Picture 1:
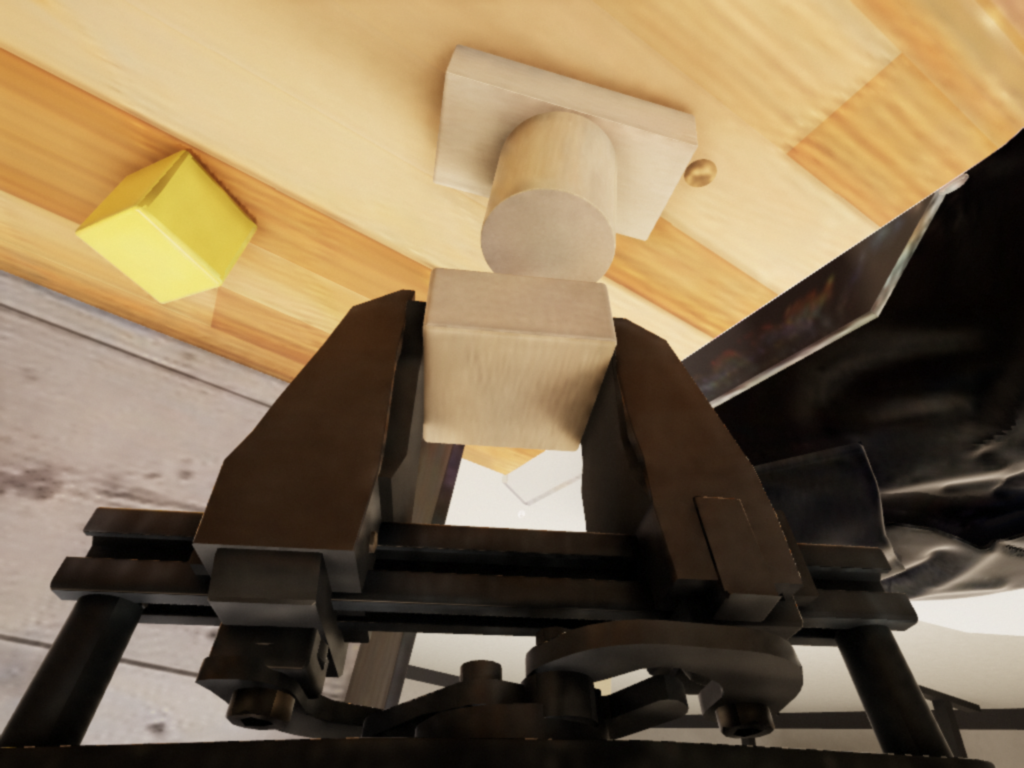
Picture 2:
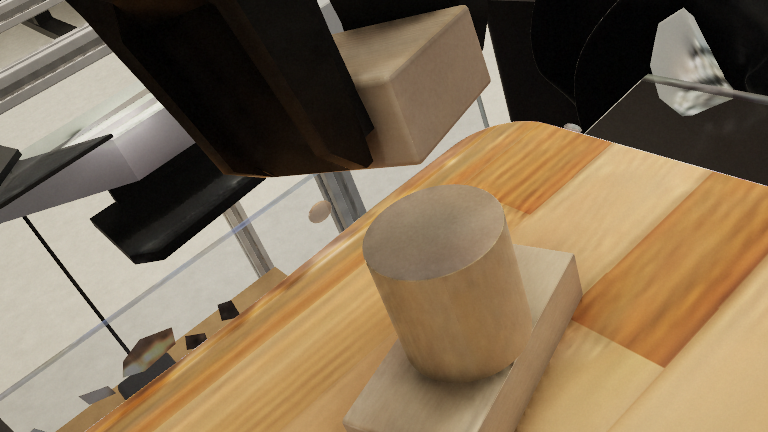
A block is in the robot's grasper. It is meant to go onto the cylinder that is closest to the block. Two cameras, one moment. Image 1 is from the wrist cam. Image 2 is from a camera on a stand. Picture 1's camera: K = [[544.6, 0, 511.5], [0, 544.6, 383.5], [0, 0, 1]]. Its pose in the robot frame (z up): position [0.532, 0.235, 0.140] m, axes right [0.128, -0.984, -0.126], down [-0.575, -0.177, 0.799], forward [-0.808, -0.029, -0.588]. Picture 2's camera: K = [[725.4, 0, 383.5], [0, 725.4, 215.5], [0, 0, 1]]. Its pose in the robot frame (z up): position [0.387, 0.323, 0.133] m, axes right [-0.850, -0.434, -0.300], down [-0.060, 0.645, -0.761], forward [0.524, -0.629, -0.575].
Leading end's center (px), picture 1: (510, 338)
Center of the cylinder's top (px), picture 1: (546, 248)
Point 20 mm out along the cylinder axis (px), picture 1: (537, 315)
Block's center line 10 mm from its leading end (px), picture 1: (510, 378)
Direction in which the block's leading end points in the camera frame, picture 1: [-0.01, -0.75, 0.66]
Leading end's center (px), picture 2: (383, 130)
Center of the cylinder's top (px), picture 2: (431, 228)
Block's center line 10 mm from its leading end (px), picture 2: (363, 77)
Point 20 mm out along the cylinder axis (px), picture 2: (402, 147)
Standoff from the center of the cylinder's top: 27 mm
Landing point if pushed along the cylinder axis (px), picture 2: (424, 244)
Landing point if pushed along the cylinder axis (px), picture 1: (526, 246)

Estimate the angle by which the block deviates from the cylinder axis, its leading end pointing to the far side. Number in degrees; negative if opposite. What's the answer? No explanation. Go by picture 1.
6

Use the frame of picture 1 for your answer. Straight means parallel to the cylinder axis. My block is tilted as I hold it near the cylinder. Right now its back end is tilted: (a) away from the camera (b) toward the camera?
b

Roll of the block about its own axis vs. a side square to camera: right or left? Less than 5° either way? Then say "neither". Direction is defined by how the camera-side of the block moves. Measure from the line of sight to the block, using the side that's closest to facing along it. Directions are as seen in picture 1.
Right

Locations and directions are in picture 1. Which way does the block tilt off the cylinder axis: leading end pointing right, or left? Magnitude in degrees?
7° left

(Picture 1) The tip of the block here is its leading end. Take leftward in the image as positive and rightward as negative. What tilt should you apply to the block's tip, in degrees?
-7°
